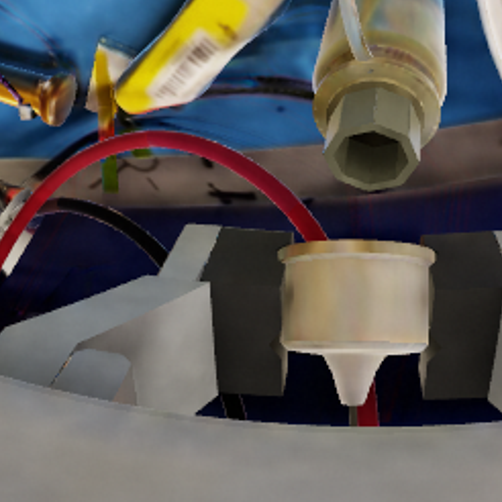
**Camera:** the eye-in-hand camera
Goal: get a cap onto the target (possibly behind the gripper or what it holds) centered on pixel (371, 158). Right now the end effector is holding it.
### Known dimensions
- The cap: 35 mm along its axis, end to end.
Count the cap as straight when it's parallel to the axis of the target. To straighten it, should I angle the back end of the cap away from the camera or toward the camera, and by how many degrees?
Toward the camera, 26 degrees

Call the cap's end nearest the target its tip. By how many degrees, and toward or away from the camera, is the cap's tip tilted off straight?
26 degrees, toward the camera.

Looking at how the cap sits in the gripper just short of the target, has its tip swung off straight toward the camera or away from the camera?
Its tip has swung 26° toward the camera.

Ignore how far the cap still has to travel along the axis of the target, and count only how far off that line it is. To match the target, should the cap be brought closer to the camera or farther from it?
Closer

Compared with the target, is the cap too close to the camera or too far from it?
Too far

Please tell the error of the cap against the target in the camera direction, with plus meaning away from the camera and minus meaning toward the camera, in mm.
+1.9 mm

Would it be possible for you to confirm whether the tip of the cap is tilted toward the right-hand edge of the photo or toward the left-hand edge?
It is tilted toward the left-hand edge.
